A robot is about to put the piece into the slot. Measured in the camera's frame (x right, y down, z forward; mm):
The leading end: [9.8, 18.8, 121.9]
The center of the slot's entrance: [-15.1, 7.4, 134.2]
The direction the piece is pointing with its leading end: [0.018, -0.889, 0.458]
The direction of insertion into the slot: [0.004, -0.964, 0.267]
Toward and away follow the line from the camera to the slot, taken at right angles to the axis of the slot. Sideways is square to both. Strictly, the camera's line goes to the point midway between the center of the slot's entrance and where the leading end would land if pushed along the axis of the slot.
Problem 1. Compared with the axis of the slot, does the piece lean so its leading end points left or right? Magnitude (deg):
right, 1 degree

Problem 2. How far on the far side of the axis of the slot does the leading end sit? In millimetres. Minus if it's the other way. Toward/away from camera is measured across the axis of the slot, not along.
-9.4

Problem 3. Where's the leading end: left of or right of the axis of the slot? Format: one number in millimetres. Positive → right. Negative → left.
24.8

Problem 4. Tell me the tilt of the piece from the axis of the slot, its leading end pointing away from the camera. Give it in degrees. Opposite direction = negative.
12
